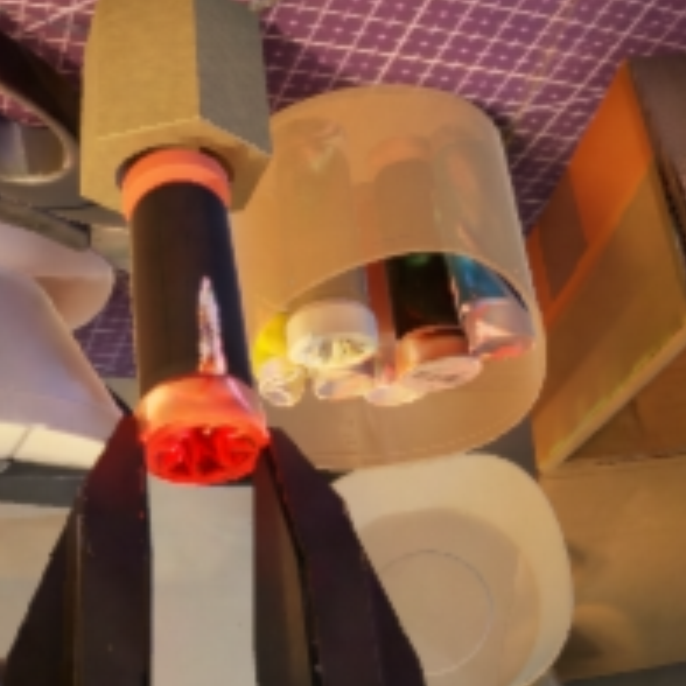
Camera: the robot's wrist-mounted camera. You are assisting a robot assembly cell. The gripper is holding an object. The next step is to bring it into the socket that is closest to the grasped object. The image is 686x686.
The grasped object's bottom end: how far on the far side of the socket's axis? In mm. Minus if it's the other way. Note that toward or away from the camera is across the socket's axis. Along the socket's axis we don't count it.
-7
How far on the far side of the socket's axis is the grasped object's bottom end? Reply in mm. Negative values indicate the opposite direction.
-7
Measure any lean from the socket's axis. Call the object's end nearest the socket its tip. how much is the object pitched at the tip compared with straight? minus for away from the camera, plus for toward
-14°
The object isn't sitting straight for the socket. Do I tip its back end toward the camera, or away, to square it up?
Away
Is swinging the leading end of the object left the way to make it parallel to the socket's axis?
no
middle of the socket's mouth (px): x=174, y=177
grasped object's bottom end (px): x=175, y=188
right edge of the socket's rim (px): x=234, y=175
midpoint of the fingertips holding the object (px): x=199, y=429
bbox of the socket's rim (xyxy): [115, 143, 234, 208]
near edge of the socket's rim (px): x=173, y=143
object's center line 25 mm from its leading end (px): x=186, y=295
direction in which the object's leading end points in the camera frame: [-0.11, -0.69, 0.72]
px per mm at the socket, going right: 5.4
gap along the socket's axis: 7 mm
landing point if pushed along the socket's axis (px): x=174, y=157
